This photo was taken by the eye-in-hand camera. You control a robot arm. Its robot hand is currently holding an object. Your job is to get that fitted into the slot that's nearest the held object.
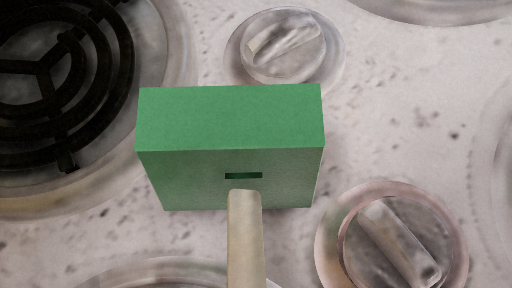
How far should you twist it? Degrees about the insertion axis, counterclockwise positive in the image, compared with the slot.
+10
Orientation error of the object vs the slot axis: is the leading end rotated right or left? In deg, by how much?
right, 1°
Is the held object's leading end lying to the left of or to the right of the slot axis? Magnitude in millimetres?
right, 0.2 mm
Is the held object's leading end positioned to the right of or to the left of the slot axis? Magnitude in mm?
right, 0.2 mm
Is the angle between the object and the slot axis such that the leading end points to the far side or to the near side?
far side
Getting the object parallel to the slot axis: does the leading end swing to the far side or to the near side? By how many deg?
near side, 5°
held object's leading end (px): (244, 191)
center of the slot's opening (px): (243, 175)
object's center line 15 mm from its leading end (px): (244, 235)
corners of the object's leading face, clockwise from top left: (228, 188), (260, 190), (259, 194), (227, 192)
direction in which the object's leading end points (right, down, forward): [-0.01, -0.85, 0.52]
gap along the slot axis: 6.6 mm
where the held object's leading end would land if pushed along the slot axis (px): (244, 172)
